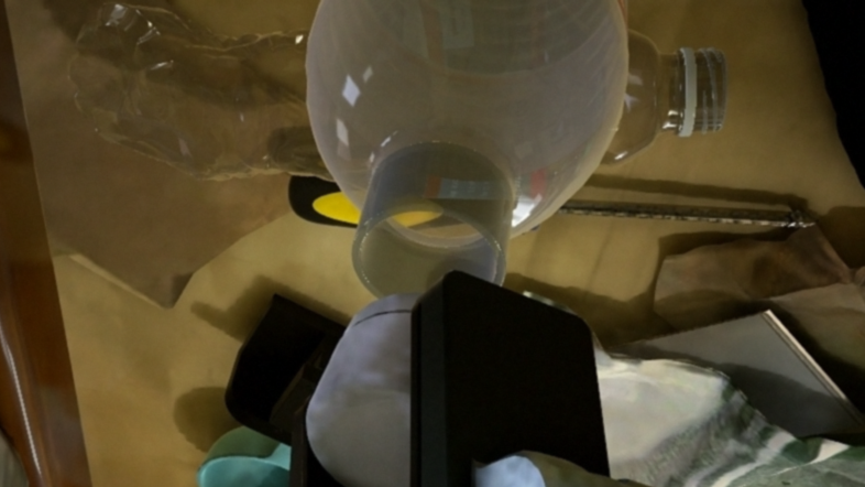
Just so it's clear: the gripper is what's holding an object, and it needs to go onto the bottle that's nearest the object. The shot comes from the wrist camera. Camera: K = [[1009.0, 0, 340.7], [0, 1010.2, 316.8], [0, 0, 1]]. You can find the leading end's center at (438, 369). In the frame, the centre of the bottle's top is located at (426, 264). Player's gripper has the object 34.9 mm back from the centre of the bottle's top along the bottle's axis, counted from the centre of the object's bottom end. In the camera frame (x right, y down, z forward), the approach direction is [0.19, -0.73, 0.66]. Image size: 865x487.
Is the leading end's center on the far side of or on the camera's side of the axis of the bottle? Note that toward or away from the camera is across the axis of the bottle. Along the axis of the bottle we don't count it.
Camera's side

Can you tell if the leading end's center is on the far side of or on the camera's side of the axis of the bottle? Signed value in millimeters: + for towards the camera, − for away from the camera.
+16.5

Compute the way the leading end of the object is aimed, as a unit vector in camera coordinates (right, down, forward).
[0.35, -0.66, 0.67]

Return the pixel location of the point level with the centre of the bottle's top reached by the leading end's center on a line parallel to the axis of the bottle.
(468, 194)

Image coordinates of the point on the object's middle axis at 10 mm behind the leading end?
(415, 426)

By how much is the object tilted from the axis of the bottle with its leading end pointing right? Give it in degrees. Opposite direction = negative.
+9

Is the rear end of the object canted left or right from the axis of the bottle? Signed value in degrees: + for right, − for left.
-9

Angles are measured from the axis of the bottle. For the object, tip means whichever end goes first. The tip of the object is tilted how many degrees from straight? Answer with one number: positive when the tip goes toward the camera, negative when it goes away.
-3°

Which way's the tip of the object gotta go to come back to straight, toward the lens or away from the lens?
Toward

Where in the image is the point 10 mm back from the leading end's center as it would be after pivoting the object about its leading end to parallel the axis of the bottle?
(428, 431)
